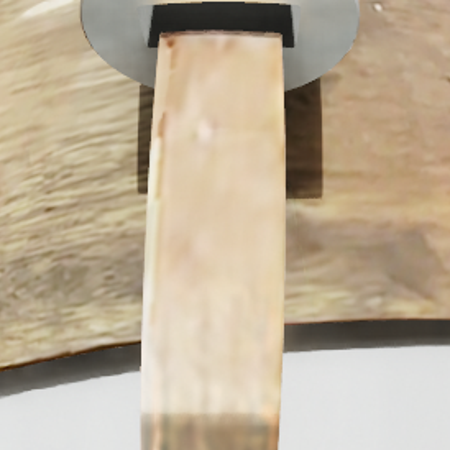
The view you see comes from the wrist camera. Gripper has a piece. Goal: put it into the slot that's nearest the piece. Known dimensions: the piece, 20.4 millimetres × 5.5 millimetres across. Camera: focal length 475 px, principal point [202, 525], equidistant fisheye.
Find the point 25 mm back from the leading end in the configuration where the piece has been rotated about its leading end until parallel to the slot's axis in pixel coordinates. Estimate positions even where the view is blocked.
[217, 137]

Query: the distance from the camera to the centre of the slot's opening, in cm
9.5 cm

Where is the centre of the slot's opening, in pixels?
[219, 24]

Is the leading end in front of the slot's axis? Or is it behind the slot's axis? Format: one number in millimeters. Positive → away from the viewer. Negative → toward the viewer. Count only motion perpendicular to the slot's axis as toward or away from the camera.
3.6

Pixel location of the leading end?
[220, 38]

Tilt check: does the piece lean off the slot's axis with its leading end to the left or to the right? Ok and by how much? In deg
0.2° left

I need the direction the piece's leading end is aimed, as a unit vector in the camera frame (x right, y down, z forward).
[0.03, -0.96, -0.28]

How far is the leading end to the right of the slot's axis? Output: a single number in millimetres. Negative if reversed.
0.3

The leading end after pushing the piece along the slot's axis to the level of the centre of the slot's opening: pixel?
[220, 37]

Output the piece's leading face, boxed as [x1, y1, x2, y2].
[159, 31, 281, 50]

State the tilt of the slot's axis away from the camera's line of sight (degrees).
39.7

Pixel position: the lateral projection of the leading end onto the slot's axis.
[219, 25]

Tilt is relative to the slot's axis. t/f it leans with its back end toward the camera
false

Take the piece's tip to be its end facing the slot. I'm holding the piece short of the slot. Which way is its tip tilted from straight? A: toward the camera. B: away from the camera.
A

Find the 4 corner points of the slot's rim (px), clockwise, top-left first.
[135, 6], [301, 5], [295, 48], [146, 48]

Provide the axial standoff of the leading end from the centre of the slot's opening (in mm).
0.4

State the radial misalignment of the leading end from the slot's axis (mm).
3.6
